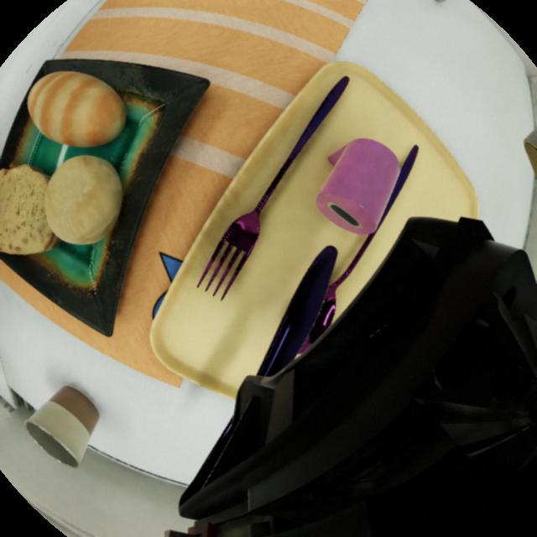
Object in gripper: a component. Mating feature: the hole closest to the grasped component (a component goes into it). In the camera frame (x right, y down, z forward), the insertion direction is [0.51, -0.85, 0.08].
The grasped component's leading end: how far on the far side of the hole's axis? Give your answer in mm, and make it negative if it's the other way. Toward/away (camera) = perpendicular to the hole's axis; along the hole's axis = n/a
6.8
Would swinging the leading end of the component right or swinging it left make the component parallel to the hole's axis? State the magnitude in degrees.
Right, 5°
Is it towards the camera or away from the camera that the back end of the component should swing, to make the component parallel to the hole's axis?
Towards
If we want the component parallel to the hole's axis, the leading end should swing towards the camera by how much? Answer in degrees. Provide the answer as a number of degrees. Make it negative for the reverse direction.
-2
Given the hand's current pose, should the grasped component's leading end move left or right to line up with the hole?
Left
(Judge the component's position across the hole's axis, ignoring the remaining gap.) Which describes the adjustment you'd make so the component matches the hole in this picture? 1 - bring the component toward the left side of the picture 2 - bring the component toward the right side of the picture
1
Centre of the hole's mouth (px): (345,215)
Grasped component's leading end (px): (333,246)
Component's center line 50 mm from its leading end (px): (294,329)
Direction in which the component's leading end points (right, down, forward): [0.44, -0.89, 0.07]
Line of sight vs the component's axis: 74°
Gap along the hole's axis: 16.5 mm
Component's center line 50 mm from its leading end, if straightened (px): (287,326)
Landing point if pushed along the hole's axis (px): (346,222)
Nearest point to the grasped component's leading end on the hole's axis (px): (331,240)
